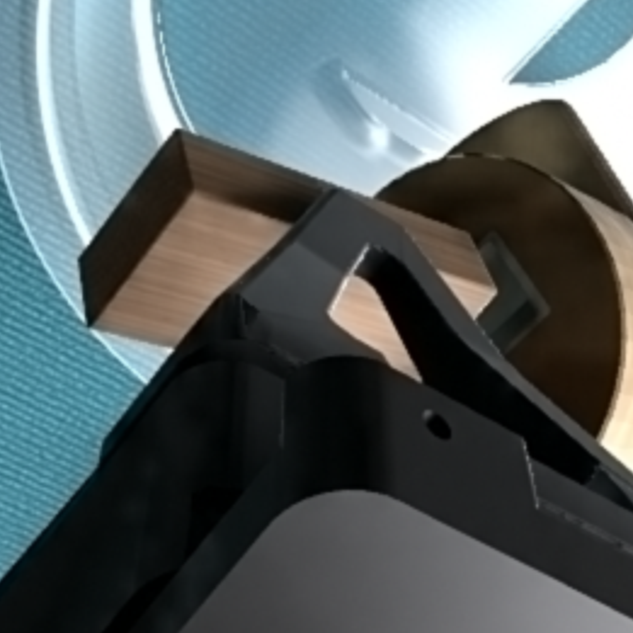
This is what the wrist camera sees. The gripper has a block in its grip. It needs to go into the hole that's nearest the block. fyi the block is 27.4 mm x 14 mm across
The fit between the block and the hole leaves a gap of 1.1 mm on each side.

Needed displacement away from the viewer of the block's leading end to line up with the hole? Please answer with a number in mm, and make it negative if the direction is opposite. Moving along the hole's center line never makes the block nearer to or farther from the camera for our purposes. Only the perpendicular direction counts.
-0.2
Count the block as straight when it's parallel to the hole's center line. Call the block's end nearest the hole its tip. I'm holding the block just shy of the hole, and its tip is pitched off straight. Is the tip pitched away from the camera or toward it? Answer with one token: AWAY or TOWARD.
TOWARD
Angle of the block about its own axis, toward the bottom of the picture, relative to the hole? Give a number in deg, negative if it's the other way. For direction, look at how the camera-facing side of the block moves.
0.7
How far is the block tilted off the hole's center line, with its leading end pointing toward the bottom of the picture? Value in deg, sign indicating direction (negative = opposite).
1.0
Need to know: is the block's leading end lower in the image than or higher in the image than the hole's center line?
higher
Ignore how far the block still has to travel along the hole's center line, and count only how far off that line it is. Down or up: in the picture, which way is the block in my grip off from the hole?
up
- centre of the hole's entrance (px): (454, 333)
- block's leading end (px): (435, 318)
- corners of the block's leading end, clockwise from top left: (469, 231), (500, 292), (400, 407), (376, 342)
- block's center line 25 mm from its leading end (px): (319, 283)
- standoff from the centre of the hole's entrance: 6.8 mm
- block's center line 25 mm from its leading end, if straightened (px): (353, 295)
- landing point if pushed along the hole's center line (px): (455, 323)
